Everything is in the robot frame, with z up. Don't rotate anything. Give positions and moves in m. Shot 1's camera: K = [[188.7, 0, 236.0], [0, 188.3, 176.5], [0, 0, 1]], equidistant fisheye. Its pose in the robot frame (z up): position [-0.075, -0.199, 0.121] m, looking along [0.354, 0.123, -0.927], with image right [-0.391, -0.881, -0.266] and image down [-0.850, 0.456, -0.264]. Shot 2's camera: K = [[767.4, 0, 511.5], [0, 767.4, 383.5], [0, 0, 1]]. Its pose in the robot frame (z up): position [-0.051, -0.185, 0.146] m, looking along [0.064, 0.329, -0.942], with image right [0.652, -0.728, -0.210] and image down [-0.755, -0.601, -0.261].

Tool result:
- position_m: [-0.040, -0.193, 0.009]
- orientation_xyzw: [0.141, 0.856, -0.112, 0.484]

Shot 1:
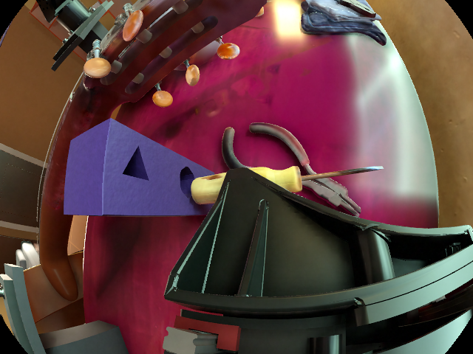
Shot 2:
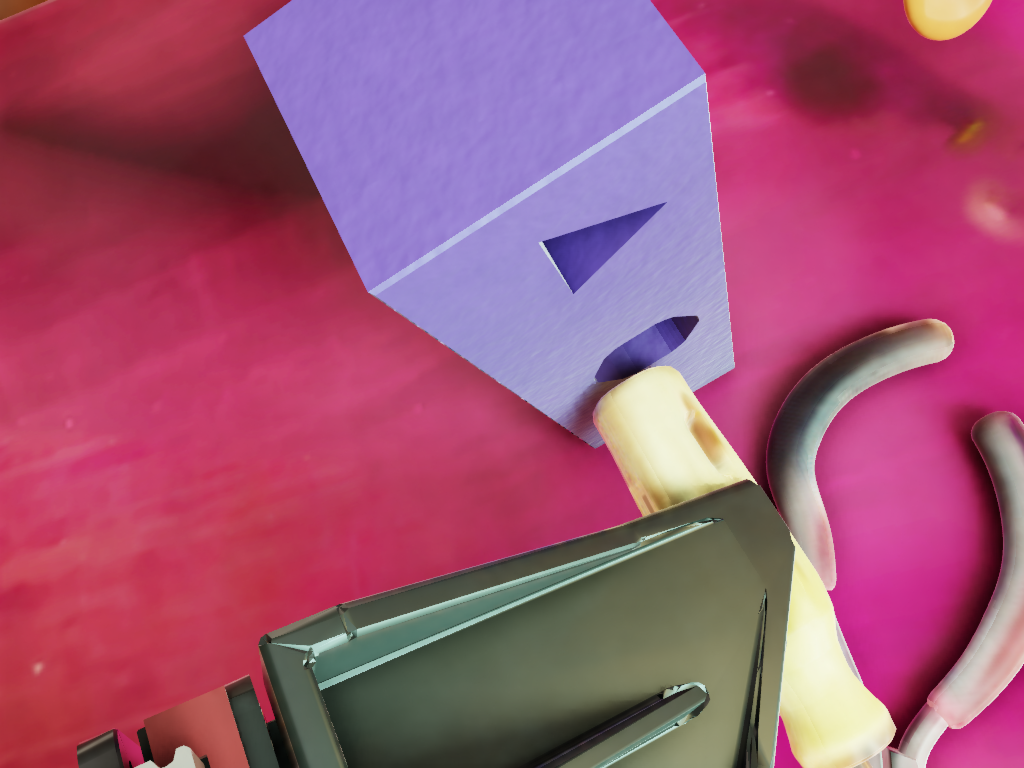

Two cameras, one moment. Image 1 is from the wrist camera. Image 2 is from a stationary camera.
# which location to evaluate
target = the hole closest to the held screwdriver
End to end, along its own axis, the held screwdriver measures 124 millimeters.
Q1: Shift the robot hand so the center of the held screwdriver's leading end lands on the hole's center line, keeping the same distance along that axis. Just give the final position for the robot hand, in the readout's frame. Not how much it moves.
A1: [-0.035, -0.195, 0.014]

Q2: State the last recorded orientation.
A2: [0.141, 0.856, -0.112, 0.484]
